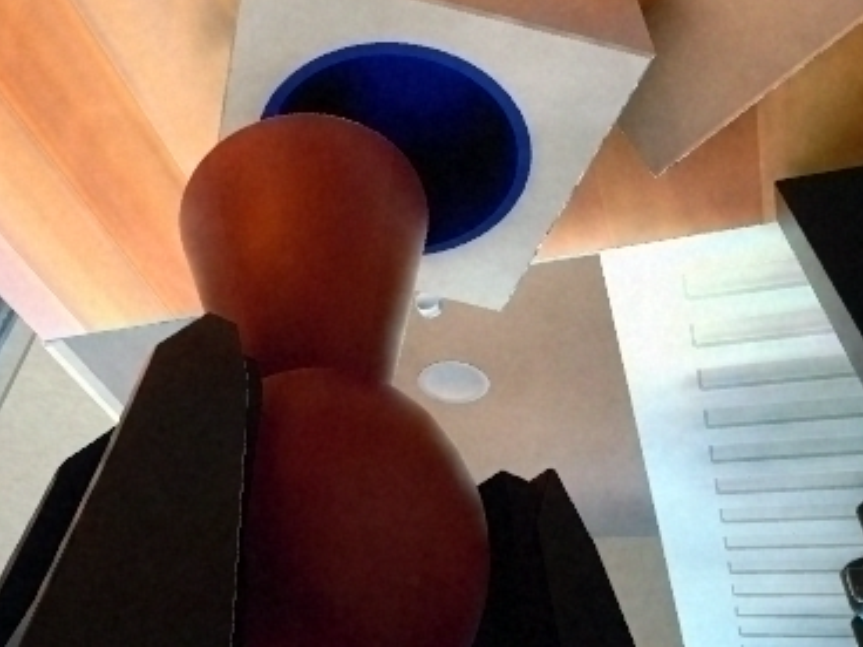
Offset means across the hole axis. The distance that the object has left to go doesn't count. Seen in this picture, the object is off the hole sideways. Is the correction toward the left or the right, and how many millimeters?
Toward the right, 12 mm
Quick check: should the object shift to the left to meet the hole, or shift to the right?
It should shift to the right.
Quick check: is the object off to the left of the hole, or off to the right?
It's off to the left.
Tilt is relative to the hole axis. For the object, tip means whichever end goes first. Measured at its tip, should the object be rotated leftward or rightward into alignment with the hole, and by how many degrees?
Rightward, 10°
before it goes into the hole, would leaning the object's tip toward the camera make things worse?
no
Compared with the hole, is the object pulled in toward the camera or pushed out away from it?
Pushed out
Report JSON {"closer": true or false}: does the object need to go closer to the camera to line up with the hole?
{"closer": true}
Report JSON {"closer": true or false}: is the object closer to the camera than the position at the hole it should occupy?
{"closer": false}
